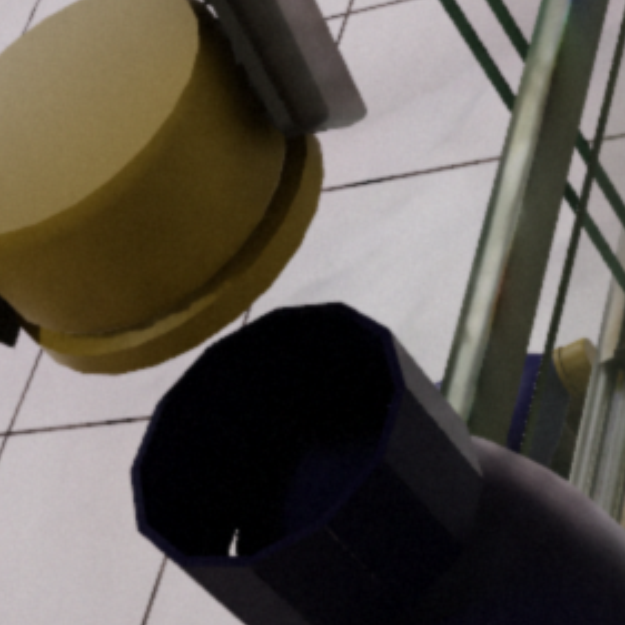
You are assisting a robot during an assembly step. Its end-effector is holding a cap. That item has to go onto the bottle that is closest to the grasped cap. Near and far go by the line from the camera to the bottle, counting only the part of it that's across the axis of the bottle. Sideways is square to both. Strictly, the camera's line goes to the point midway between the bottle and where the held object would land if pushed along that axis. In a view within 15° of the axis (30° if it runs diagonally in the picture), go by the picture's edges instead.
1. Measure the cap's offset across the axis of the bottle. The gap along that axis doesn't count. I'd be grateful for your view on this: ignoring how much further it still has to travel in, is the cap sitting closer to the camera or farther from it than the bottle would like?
farther
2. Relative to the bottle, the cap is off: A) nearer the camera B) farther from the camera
B
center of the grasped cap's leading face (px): [173, 232]
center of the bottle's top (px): [263, 429]
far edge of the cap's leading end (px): [107, 165]
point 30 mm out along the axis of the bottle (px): [122, 282]
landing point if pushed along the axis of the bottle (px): [219, 283]
